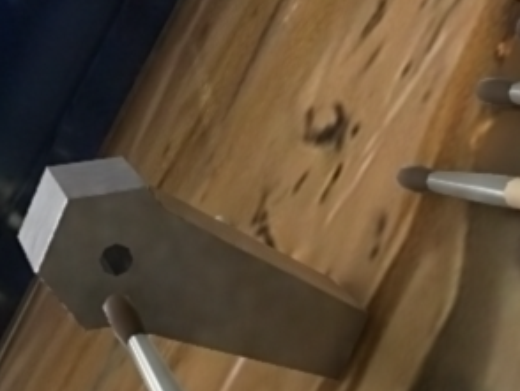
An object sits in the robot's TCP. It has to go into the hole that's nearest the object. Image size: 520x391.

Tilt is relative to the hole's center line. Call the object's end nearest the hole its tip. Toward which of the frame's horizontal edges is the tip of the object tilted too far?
Toward the top edge
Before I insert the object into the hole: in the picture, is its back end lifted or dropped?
Dropped
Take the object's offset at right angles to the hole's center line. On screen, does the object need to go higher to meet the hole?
Yes
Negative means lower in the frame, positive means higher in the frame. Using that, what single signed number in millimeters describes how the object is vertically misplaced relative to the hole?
-2.4 mm
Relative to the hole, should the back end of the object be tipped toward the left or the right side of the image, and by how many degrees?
Toward the left side, 6 degrees
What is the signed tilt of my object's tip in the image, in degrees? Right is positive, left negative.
-6°
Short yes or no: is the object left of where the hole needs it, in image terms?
Yes
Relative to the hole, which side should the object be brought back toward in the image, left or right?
Right
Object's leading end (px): (111, 295)
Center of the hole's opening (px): (116, 259)
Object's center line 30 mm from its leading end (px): (158, 378)
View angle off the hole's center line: 19°
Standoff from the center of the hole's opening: 15.8 mm
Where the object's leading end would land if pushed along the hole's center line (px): (97, 272)
